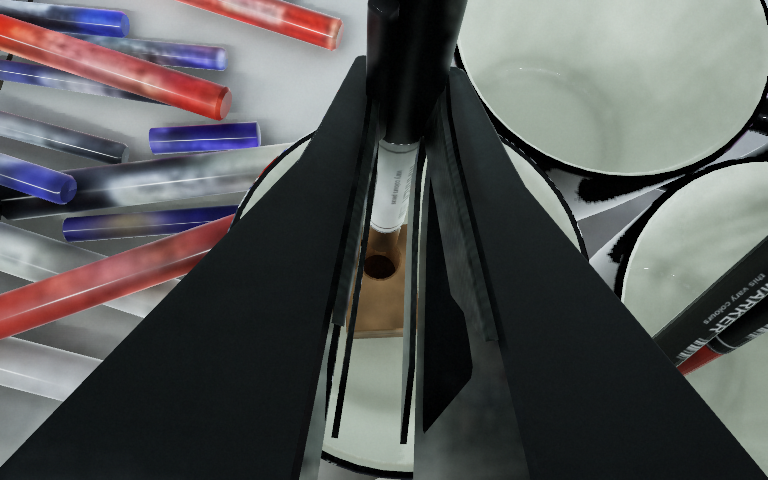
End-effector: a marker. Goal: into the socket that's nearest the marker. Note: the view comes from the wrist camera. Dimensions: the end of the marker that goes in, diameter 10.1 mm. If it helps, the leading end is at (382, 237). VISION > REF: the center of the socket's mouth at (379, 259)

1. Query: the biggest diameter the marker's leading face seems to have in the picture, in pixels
30 px
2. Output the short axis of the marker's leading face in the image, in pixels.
29 px
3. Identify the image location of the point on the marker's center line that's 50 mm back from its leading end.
(389, 190)
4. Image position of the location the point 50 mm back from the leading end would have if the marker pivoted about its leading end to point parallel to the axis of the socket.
(389, 190)
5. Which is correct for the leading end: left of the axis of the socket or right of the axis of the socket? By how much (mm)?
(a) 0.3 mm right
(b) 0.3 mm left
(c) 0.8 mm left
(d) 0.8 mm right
d
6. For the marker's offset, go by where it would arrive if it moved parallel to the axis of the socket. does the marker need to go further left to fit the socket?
yes
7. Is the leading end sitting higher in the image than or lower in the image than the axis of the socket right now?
Higher
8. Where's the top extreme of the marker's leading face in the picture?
(382, 223)
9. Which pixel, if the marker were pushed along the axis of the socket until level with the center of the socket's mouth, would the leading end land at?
(382, 239)
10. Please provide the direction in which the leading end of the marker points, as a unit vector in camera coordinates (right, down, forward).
[-0.04, 0.24, 0.97]
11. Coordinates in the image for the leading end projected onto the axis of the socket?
(380, 257)
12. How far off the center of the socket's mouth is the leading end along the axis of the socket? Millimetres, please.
Hard to tell when looking along the axis: about 0 to 19 mm. A side view would help.
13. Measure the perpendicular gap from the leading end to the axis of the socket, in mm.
6.8 mm
